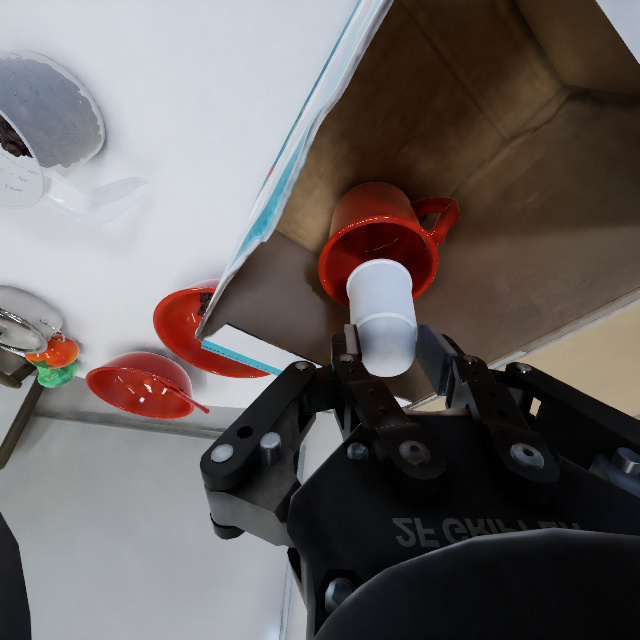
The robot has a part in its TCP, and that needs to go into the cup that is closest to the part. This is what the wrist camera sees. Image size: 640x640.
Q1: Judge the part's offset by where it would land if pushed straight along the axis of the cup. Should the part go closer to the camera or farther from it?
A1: Farther
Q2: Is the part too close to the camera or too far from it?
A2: Too close
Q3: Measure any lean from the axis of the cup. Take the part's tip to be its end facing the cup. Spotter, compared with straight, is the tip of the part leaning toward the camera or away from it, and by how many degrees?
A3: Away from the camera, 5°
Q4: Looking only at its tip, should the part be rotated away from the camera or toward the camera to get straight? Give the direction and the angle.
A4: Toward the camera, 5°
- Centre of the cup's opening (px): x=376, y=271
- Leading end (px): x=378, y=285
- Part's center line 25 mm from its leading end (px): x=380, y=308
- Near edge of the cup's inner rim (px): x=372, y=223
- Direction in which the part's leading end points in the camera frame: [0.08, -0.67, 0.74]
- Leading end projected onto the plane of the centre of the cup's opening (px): x=376, y=268
